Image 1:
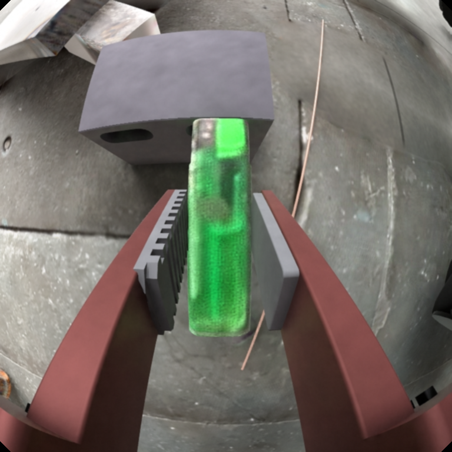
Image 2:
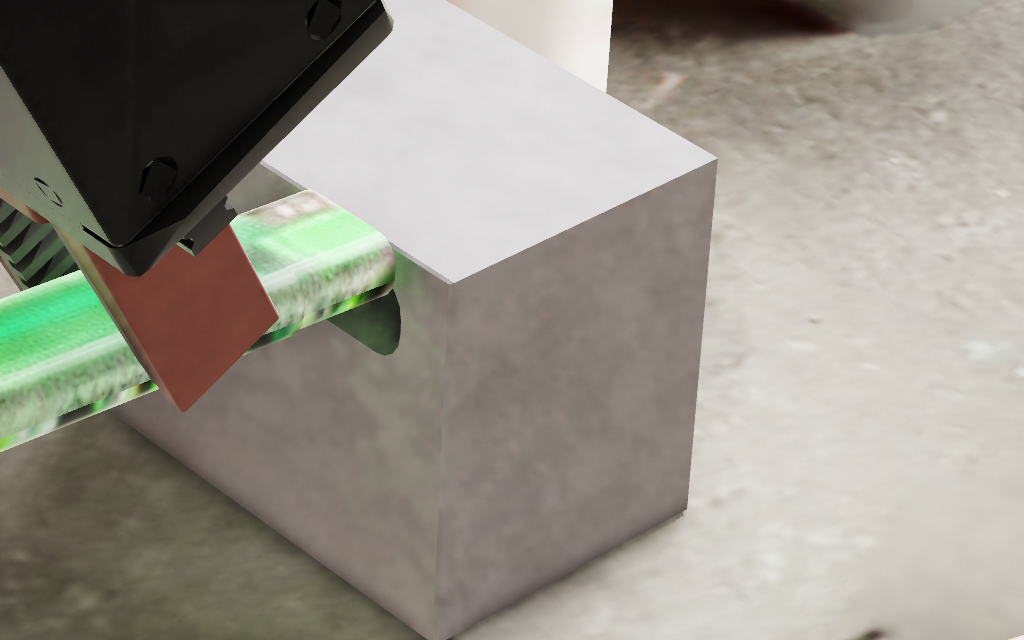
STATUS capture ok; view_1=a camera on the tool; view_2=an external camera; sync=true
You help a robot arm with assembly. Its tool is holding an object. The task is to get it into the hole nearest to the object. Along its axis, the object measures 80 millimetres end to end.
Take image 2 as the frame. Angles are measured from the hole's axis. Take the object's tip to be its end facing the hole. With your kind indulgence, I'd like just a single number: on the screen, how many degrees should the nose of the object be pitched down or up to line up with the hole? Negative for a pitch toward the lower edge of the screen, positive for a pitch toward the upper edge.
+3°

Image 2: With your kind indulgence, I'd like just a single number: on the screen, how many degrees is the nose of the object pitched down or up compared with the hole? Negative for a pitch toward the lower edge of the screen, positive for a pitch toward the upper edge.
-3°

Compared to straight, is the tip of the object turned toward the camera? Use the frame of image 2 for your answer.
No

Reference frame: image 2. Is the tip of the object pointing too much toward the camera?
No

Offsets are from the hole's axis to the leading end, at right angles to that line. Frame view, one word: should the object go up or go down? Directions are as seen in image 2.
down

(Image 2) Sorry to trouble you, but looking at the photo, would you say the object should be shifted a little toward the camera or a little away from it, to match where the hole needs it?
away
